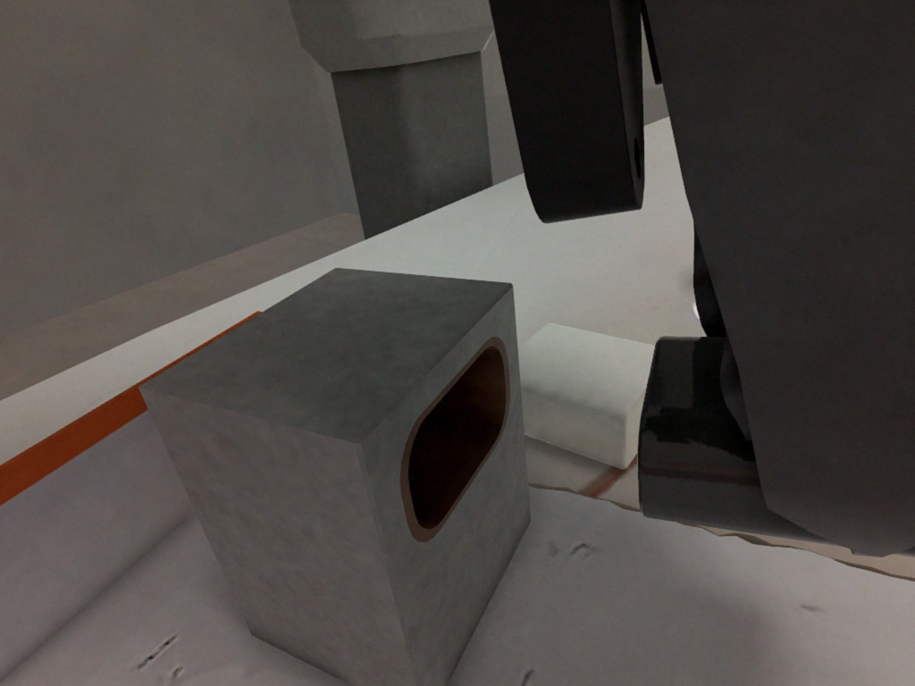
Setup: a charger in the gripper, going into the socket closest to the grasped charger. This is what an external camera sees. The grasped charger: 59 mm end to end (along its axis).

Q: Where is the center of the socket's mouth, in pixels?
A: (464, 431)

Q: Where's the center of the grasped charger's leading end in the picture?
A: (649, 418)

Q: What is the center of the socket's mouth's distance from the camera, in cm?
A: 11.1 cm

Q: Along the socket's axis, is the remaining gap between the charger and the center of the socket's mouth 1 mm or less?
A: no

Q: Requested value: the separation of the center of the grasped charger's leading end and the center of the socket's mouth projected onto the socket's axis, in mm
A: 32.4 mm

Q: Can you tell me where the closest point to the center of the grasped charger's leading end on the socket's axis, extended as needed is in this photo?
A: (637, 470)

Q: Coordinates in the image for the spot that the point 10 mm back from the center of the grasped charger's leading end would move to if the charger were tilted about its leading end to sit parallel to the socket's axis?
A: (711, 430)

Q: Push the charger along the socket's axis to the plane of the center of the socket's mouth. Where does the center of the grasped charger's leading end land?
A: (482, 388)

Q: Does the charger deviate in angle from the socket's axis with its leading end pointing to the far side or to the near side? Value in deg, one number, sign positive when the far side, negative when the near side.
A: -2

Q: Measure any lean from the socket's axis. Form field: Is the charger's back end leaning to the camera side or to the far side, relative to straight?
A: The back end leans 2° to the far side.

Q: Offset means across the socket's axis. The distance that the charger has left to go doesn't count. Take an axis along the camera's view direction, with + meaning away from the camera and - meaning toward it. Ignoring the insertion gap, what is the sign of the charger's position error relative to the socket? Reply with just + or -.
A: +

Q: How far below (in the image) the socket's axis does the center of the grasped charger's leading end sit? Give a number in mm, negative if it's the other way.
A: -8.9

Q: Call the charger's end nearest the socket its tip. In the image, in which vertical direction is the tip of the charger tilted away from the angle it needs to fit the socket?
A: Down
